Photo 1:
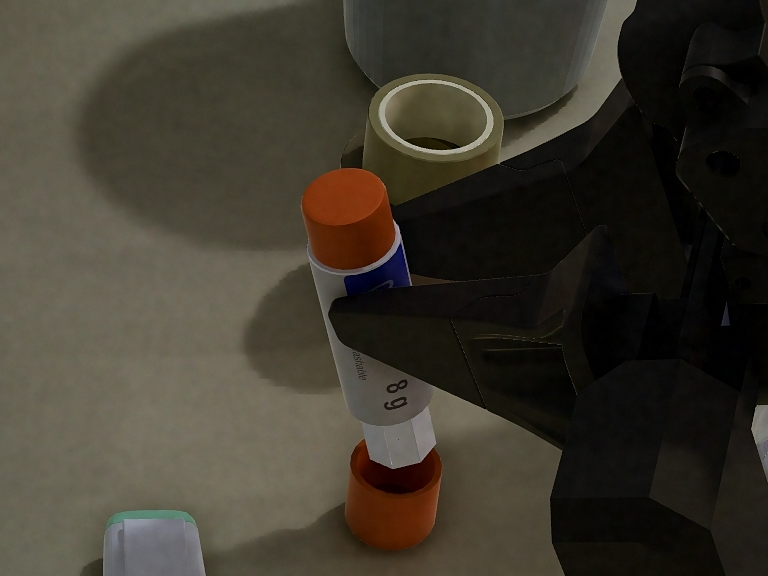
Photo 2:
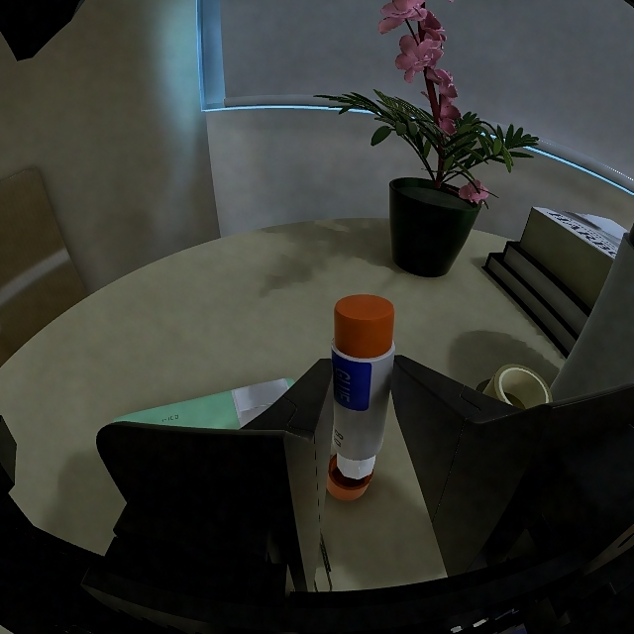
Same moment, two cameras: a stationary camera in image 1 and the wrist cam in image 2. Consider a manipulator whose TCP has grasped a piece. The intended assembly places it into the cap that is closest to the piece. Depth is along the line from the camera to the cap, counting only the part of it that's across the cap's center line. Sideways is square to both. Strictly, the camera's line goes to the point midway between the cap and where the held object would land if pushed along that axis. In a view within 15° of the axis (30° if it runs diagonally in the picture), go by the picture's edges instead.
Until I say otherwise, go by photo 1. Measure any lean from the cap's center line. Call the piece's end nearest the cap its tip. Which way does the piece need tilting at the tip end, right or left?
Left

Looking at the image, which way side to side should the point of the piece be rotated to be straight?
Left

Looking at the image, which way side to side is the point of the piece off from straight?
Right

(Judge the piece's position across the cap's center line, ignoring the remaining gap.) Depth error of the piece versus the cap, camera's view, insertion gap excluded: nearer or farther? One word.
farther

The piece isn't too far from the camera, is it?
Yes, it is.

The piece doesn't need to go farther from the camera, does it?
No, it doesn't.

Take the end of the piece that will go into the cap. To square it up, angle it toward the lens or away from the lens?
Toward the lens
